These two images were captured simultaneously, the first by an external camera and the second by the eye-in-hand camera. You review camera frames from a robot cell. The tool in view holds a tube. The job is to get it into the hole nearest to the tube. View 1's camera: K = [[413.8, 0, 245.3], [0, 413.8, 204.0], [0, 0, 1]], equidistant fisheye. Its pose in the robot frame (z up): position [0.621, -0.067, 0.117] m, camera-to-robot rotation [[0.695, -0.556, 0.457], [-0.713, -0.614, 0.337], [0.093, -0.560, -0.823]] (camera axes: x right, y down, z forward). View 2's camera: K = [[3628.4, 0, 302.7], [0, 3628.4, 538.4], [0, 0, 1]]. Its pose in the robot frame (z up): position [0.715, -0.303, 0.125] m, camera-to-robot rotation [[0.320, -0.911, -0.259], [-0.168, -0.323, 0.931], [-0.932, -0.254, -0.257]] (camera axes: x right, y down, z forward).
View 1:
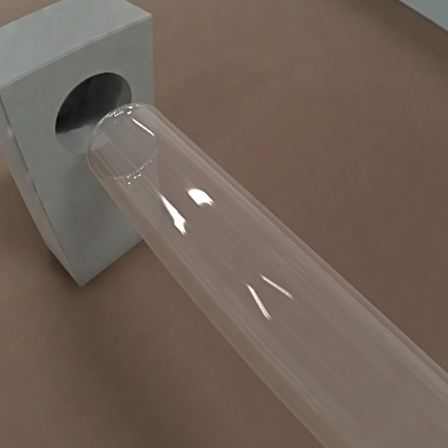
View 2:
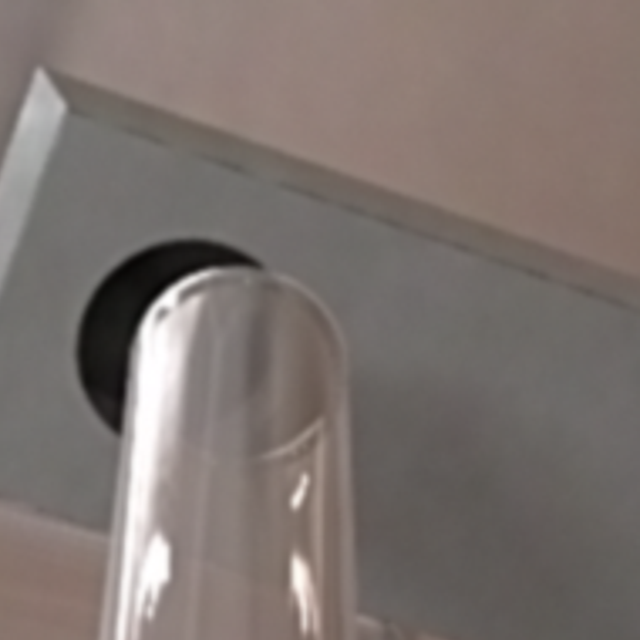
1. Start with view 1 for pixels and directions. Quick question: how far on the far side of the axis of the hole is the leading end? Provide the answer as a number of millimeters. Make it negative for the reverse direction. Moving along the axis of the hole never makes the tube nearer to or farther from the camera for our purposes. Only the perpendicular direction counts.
3.1
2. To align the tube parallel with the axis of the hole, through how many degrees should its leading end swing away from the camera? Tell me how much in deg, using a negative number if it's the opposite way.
-11
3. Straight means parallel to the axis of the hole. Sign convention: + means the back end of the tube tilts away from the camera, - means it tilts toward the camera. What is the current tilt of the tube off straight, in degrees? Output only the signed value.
-11
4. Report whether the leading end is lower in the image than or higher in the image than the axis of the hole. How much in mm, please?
0.0 mm
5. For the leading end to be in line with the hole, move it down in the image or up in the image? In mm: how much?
0.0 mm
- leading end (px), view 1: (126, 142)
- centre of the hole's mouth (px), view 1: (95, 114)
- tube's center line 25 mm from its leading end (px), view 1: (196, 218)
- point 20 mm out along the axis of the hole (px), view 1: (155, 168)
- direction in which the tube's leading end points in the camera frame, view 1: [-0.64, -0.59, 0.50]
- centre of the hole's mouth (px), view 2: (187, 348)
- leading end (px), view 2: (239, 368)
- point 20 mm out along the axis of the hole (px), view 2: (224, 409)
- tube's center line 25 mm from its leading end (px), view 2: (234, 480)
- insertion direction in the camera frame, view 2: [-0.18, -0.29, 0.94]
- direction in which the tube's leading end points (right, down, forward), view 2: [0.00, -0.39, 0.92]
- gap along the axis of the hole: 8.8 mm
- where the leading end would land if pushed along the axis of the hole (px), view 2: (222, 343)
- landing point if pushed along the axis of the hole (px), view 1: (102, 120)
